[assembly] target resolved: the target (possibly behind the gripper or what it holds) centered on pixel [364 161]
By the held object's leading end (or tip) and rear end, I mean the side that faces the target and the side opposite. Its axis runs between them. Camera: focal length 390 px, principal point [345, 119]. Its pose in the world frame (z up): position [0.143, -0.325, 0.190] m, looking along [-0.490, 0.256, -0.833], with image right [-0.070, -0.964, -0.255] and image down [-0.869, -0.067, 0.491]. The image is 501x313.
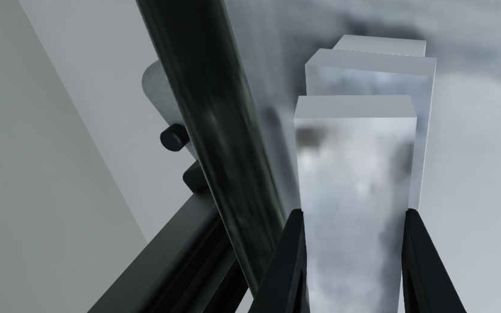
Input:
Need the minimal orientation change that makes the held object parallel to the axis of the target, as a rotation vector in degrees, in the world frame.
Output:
[-15, 1, 0]
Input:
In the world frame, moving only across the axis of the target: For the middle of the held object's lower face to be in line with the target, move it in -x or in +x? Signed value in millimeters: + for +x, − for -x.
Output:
-6.0
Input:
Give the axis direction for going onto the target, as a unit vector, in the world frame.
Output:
[0.00, 0.00, -1.00]
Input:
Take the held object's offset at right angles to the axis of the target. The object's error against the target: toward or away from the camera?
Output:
Toward
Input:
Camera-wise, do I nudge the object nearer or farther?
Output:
farther
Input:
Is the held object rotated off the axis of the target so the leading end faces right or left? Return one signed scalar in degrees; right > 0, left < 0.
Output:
-14
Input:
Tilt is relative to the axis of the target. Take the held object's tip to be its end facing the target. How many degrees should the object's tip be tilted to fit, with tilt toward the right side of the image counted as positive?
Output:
14°
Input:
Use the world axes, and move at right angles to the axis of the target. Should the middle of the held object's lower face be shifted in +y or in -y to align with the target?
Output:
+y
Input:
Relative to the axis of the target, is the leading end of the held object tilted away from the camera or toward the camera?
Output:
Away
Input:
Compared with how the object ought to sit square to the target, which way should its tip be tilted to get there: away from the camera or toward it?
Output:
Toward it
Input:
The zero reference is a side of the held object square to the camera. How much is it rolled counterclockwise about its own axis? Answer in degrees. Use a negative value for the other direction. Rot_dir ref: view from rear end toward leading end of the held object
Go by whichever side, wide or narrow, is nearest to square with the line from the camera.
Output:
-1
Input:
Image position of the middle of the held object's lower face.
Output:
[353, 208]
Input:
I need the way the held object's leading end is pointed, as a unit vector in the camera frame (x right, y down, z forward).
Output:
[0.00, -0.51, 0.86]
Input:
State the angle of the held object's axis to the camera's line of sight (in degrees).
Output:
43 degrees
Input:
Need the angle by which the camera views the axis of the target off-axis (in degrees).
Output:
38 degrees
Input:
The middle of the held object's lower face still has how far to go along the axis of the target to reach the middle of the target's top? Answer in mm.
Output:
33.4 mm
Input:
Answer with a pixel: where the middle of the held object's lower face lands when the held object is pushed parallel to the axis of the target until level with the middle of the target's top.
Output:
[374, 149]
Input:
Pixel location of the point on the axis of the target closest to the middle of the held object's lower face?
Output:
[342, 221]
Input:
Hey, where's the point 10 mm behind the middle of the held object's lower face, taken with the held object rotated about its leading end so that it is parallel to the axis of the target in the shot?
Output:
[345, 232]
